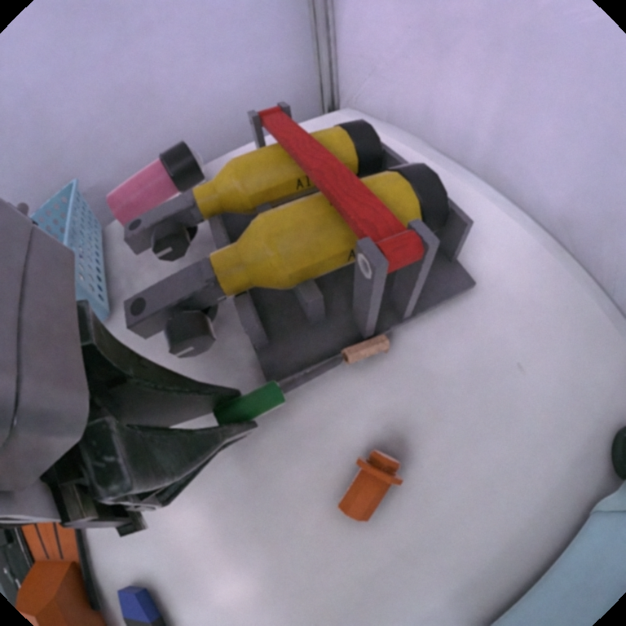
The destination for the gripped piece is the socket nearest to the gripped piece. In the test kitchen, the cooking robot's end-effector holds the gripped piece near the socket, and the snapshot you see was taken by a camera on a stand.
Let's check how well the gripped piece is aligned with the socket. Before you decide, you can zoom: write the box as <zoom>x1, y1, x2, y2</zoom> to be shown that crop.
<zoom>290, 320, 390, 420</zoom>
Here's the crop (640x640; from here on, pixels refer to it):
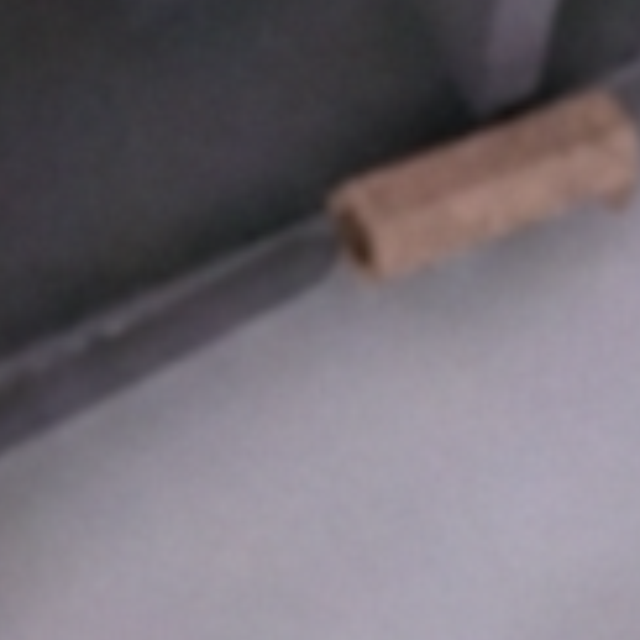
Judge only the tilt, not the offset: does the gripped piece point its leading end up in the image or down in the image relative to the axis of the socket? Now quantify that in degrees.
Up, 8°
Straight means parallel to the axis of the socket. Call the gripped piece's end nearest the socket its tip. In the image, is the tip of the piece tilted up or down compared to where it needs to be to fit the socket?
up
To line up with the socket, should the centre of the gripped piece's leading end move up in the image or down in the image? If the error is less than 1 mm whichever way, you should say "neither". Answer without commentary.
neither
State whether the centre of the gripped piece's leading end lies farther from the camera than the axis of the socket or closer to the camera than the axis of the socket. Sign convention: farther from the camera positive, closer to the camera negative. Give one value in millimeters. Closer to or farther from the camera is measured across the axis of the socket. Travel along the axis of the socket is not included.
2
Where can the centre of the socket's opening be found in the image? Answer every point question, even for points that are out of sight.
[355, 236]
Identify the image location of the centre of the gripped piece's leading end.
[338, 243]
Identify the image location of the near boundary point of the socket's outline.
[366, 232]
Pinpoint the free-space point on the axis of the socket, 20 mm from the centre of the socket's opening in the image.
[187, 298]
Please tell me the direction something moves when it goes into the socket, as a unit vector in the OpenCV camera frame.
[0.91, -0.27, 0.32]
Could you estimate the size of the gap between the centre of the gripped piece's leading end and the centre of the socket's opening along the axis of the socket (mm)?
1 mm
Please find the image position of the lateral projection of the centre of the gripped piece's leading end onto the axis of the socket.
[344, 241]
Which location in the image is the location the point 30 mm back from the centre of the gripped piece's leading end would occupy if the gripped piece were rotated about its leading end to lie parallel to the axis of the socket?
[82, 336]
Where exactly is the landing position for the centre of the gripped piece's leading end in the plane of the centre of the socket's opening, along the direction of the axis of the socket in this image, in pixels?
[349, 239]
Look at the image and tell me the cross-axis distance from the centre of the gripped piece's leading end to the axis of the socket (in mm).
2 mm
